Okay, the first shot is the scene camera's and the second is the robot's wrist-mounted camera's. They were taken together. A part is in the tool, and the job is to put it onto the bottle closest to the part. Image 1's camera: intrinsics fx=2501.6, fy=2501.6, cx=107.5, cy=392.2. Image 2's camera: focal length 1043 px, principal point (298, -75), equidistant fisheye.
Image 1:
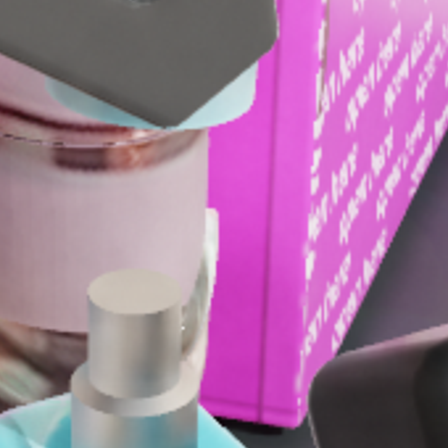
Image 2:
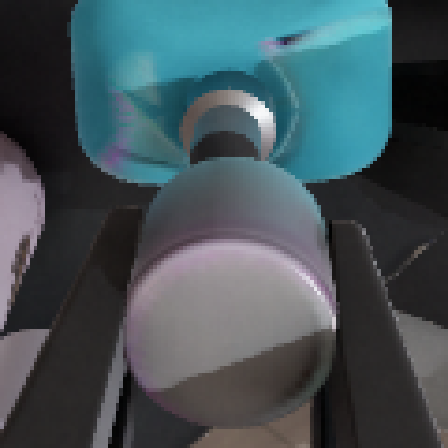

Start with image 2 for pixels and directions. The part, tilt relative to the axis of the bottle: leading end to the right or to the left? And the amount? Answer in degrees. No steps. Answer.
0°
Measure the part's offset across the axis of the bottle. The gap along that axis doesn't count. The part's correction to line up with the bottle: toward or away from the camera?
Away
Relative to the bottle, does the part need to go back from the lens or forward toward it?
Back from the lens, 1 mm.
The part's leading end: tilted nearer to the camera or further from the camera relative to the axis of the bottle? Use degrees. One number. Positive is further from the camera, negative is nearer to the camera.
+5
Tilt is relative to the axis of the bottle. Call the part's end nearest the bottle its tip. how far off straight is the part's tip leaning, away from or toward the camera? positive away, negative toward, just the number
+5°
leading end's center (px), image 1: (148, 87)
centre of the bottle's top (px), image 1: (134, 291)
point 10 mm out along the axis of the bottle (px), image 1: (134, 207)
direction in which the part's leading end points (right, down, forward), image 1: [-0.07, 0.87, 0.49]
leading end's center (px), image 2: (234, 242)
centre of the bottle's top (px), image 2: (225, 164)
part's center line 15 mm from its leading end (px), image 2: (231, 299)
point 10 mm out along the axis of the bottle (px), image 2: (223, 195)
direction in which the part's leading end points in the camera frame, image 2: [-0.04, -0.10, 0.99]
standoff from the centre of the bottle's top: 24 mm
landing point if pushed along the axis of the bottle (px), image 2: (237, 159)
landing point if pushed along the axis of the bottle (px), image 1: (148, 296)
